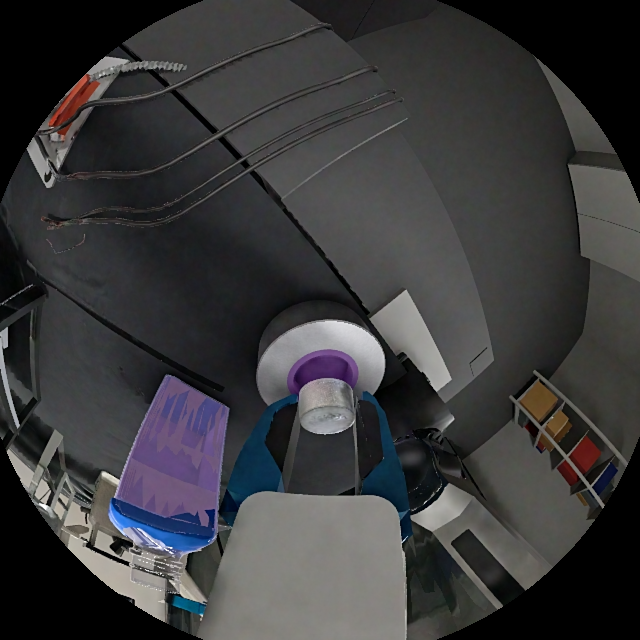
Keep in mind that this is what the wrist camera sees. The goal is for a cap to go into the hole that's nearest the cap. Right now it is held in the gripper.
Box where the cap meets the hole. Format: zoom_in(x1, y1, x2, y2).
zoom_in(260, 320, 370, 430)
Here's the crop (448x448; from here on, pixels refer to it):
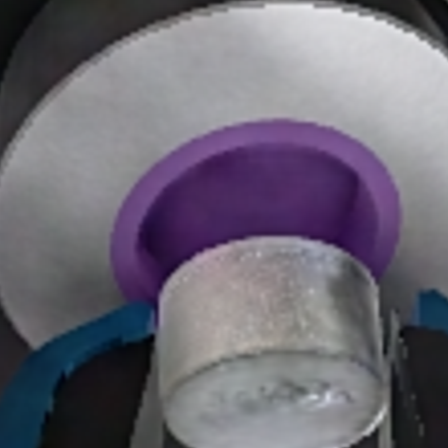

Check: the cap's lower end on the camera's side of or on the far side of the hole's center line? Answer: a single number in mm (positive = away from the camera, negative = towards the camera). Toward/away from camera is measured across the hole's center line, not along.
9

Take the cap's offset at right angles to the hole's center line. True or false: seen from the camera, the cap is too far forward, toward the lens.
False

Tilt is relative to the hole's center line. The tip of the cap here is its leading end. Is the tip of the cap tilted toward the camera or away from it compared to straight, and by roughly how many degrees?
Toward the camera, 7°

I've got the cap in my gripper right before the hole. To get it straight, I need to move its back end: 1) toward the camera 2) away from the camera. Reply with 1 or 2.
1

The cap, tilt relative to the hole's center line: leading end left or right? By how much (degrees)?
Right, 9°

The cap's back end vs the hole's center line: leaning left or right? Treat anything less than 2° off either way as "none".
Left

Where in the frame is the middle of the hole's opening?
[259, 244]

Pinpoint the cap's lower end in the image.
[268, 307]

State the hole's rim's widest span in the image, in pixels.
245 px

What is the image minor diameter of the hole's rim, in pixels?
184 px

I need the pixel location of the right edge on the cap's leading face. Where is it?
[377, 290]

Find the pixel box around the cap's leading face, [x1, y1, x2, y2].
[159, 236, 376, 367]

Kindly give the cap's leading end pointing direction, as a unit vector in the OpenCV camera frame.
[-0.04, -0.56, 0.83]

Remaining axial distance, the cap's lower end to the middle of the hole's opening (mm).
8 mm

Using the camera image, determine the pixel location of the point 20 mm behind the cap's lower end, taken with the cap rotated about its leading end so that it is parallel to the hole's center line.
[290, 386]

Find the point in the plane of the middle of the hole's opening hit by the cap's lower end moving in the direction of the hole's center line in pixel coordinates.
[260, 281]

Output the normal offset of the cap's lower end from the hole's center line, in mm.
9 mm
